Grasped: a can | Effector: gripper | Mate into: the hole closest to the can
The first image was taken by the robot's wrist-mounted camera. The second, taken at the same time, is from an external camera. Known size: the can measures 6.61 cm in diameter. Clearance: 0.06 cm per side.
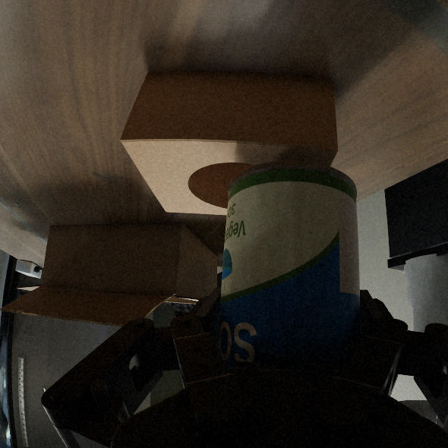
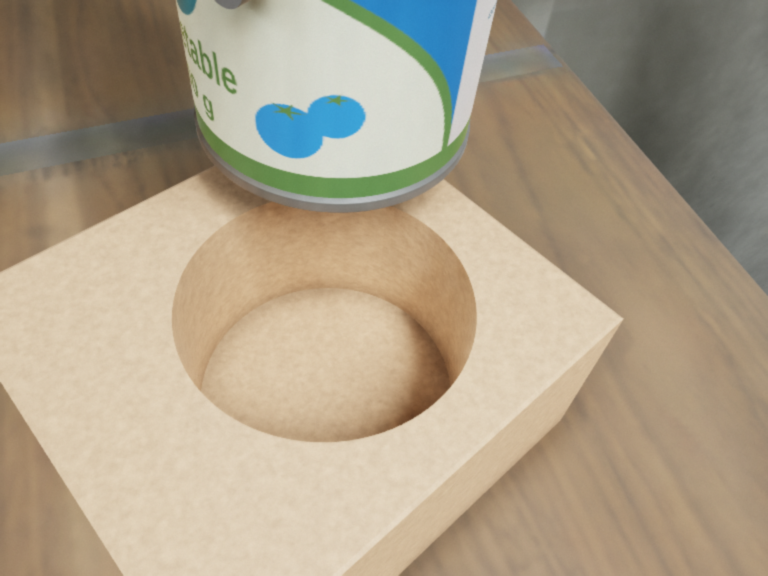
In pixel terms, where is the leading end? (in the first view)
[292, 193]
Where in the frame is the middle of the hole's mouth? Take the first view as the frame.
[239, 190]
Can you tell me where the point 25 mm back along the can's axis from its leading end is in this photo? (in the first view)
[291, 239]
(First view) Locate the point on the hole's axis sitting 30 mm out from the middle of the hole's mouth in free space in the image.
[235, 234]
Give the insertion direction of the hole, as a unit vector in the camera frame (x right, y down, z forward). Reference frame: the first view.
[0.03, -0.97, 0.25]
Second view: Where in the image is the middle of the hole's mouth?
[327, 301]
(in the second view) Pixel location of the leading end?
[334, 114]
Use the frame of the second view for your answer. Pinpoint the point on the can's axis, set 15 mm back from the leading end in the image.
[335, 61]
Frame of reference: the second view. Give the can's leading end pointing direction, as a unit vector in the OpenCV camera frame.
[-0.08, 0.60, 0.80]
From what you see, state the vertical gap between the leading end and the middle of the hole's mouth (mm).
16.1
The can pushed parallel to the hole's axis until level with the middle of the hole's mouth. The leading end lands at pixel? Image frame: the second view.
[334, 164]
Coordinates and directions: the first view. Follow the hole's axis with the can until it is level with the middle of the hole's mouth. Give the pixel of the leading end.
[293, 167]
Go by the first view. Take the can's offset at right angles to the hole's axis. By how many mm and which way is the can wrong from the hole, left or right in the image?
30.3 mm right
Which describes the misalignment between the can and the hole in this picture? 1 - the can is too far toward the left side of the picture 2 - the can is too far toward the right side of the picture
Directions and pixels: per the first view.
2
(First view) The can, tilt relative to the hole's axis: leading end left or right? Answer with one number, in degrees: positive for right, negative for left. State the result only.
-1
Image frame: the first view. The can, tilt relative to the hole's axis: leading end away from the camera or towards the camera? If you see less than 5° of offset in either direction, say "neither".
neither
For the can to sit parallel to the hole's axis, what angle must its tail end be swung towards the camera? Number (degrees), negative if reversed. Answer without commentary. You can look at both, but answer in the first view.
1
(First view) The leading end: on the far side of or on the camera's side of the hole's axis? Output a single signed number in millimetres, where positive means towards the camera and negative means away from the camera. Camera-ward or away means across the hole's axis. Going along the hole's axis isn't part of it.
32.8
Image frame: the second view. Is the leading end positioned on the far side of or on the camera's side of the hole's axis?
Far side
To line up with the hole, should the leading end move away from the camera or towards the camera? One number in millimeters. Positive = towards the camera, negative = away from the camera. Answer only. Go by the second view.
44.6
